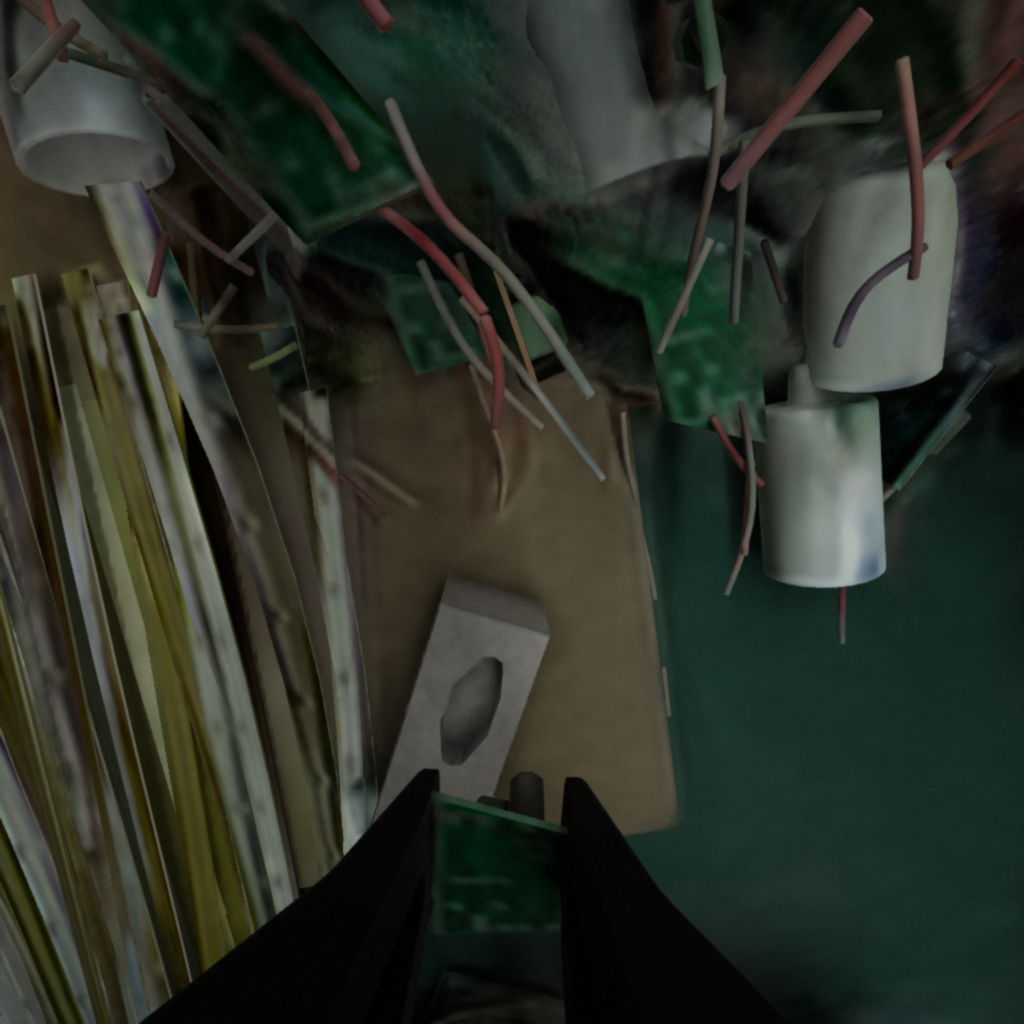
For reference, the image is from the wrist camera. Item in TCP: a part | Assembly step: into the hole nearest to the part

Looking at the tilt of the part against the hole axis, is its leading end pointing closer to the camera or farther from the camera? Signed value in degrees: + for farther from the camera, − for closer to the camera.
-18
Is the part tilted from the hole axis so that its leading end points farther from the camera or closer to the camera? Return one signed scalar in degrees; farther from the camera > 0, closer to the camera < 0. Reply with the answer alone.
-18
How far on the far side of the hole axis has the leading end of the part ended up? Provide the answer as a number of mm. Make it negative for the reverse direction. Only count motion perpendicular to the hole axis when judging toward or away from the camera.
-2.7
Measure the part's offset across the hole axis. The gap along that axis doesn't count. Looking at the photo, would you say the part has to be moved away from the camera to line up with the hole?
Yes
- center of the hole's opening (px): [469, 711]
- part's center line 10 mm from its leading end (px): [499, 874]
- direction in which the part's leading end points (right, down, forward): [-0.03, -0.51, 0.86]
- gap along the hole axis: 38.4 mm
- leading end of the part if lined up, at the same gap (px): [458, 828]
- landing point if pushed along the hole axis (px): [499, 702]
